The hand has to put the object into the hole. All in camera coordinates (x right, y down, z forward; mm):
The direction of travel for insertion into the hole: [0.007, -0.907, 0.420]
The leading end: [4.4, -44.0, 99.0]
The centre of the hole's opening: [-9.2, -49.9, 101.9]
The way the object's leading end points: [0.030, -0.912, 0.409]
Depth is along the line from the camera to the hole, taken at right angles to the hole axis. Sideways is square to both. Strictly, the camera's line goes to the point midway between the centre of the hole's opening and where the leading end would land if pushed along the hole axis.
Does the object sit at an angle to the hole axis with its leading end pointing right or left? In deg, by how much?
right, 1°
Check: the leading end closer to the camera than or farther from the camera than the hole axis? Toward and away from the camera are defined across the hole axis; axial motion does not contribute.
closer
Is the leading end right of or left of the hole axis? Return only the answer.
right
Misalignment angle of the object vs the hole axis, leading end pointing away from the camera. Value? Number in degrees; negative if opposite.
-1
